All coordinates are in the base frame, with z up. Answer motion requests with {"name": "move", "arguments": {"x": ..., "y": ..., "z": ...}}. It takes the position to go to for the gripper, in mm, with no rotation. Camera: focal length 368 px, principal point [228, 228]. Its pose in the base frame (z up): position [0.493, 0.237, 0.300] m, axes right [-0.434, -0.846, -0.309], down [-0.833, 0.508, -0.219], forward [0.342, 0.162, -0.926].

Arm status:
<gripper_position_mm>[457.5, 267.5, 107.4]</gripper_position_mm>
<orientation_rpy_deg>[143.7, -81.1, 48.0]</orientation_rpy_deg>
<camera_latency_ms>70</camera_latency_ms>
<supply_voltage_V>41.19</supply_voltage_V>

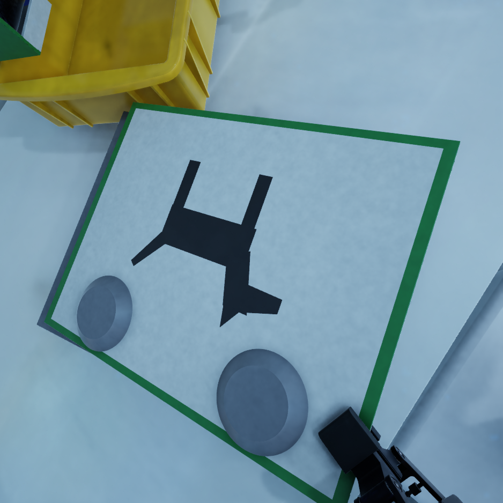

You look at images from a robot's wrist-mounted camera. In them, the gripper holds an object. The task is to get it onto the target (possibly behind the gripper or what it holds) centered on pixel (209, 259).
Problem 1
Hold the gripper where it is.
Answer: {"name": "move", "arguments": {"x": 457.5, "y": 267.5, "z": 107.4}}
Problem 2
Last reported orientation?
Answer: [143.7, -81.1, 48.0]
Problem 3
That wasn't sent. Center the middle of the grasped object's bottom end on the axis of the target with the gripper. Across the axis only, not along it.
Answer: {"name": "move", "arguments": {"x": 465.2, "y": 279.9, "z": 107.4}}
